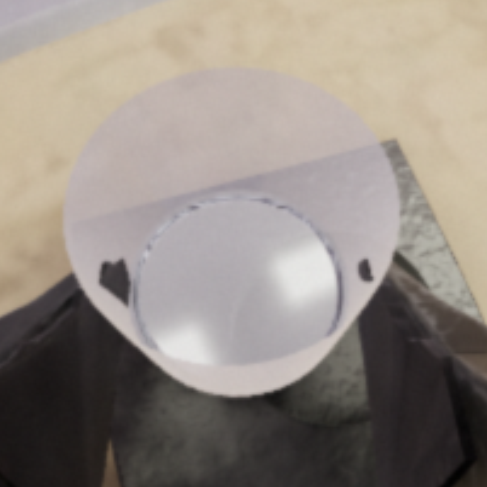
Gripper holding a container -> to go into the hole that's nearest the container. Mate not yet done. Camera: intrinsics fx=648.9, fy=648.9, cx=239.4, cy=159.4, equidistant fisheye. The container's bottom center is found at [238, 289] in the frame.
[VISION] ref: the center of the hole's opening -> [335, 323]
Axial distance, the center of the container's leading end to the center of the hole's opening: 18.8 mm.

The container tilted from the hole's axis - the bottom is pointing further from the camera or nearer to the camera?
further
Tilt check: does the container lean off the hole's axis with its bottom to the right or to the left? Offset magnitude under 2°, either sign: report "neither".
neither
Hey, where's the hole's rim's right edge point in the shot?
[438, 325]
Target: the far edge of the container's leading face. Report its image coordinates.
[246, 192]
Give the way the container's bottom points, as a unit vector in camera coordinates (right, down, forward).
[0.03, 0.53, 0.85]
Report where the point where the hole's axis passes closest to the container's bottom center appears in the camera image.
[342, 295]
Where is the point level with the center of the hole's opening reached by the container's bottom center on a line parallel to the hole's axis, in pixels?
[241, 317]
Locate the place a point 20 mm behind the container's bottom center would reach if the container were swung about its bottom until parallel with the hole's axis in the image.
[233, 251]
